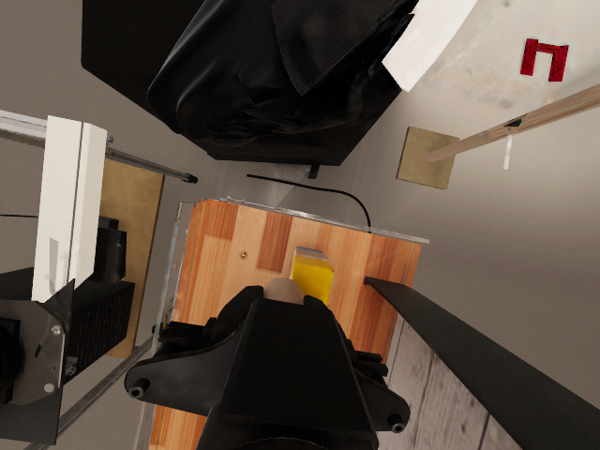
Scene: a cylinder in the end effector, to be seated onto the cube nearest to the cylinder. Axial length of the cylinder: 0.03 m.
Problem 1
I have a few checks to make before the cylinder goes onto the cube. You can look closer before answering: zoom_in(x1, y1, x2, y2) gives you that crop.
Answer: zoom_in(150, 190, 340, 380)
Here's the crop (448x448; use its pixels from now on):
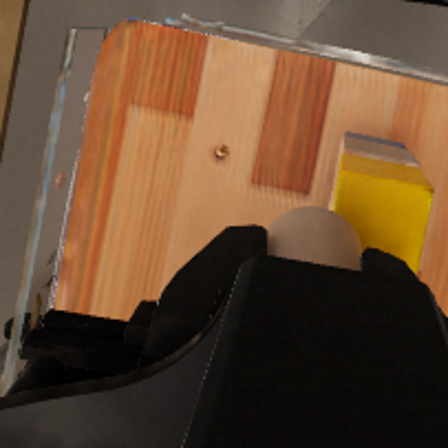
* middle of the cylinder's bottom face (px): (310, 251)
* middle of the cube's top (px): (379, 224)
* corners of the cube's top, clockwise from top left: (341, 170), (436, 188), (417, 277), (323, 260)
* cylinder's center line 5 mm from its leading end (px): (309, 261)
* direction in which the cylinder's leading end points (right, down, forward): [-0.03, -0.22, 0.97]
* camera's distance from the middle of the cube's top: 16.9 cm
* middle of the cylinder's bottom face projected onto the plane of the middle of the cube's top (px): (312, 239)
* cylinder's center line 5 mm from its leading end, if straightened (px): (309, 258)
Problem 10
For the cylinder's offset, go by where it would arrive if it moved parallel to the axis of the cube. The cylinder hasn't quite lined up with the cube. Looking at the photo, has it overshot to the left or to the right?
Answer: It has overshot to the left.
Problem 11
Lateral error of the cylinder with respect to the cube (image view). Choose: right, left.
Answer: Left
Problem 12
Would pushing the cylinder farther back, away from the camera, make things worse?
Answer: Yes
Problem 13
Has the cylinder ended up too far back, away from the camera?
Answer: Yes
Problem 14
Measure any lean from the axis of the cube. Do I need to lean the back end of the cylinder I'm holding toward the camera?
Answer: Yes.
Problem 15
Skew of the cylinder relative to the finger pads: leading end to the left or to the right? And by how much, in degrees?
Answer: Can't tell exactly from this view: somewhere between 25° left and 5° right. A closer look or another angle would help.
